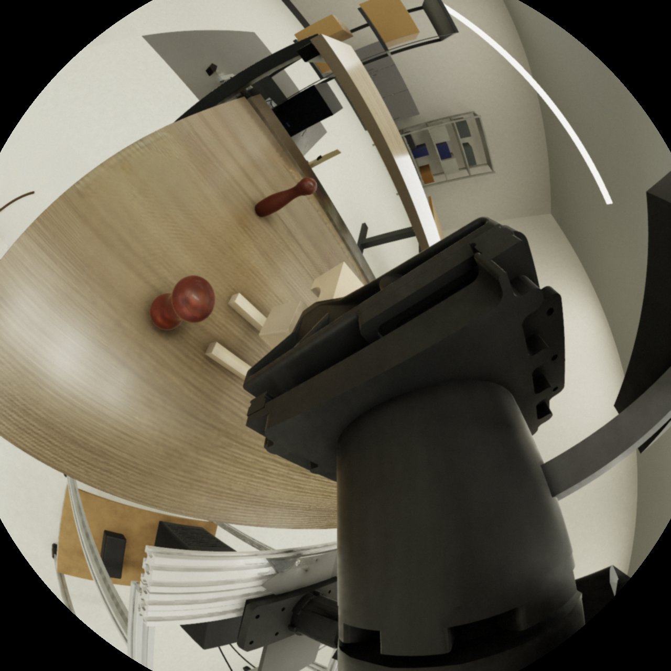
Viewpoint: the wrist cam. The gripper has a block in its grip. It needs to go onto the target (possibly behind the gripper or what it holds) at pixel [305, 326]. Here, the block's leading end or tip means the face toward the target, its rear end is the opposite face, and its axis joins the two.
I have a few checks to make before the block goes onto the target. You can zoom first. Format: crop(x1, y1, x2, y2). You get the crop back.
crop(250, 250, 370, 370)
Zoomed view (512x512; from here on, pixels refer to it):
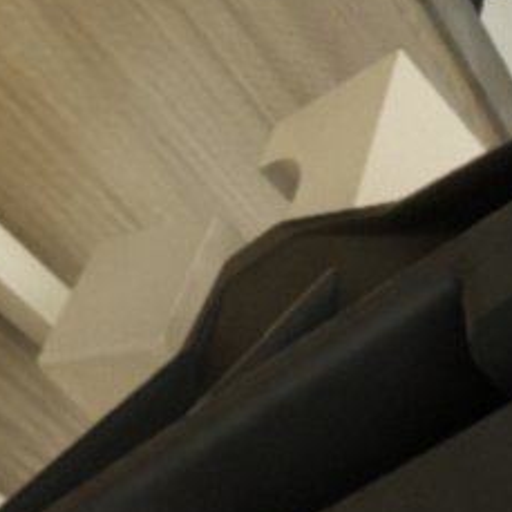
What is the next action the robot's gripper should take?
Tilt the block's rear end 14 deg toward the bottom of the picture and 2 deg away from the viewer, pivoting on its leading end. Roll it 3 deg anticlockwise, as seen from its rear end. Shift the block 4.5 mm toward the bottom of the picture and 1.5 mm toward the viewer. Then slide it straight on.
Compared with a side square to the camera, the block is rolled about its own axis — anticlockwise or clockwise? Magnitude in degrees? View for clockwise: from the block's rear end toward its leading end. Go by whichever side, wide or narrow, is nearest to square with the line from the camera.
29 deg anticlockwise
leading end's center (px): (289, 289)
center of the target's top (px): (237, 325)
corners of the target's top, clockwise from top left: (222, 204), (304, 311), (254, 447), (158, 341)
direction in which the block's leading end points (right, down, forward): [-0.77, 0.35, 0.54]
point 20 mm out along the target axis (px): (337, 309)
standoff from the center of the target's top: 10.6 mm
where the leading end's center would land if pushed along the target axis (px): (238, 298)
